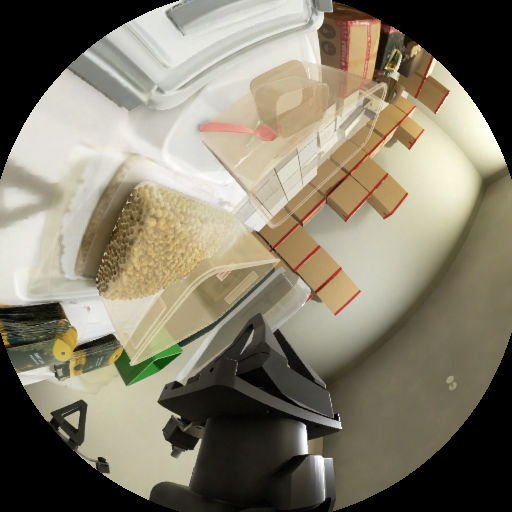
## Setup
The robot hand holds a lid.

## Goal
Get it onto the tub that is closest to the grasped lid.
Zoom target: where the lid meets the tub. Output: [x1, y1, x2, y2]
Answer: [100, 150, 400, 450]
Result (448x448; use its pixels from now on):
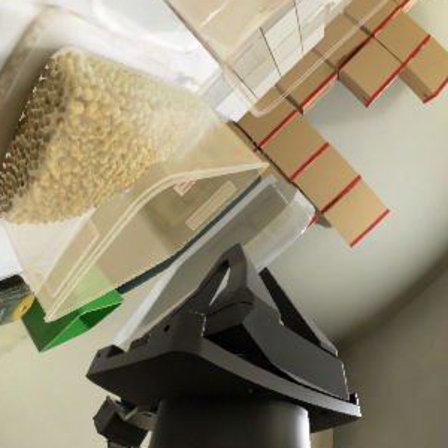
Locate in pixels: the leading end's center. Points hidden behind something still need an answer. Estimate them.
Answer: (205, 246)
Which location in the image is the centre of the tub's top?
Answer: (170, 238)
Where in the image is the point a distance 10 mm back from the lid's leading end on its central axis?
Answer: (211, 252)
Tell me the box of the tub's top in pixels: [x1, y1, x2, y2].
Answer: [40, 163, 272, 326]
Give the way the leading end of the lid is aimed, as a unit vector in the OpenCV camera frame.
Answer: [-0.69, -0.72, 0.05]
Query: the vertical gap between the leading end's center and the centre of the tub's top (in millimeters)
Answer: 29
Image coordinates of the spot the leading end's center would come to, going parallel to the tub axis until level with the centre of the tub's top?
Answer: (189, 226)
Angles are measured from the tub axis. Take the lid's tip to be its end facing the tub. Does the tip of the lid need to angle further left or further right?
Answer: Further right
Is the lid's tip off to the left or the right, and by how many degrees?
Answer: The left, 5°
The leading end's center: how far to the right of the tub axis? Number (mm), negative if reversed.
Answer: 24
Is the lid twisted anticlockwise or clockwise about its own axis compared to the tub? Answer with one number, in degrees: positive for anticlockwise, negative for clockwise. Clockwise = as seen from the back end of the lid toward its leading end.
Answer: -13
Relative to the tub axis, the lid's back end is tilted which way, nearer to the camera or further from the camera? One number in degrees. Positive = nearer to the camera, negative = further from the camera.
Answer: -9
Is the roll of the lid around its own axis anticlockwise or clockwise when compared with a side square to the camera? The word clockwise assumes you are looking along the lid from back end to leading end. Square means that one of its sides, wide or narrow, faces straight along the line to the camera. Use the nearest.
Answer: Anticlockwise
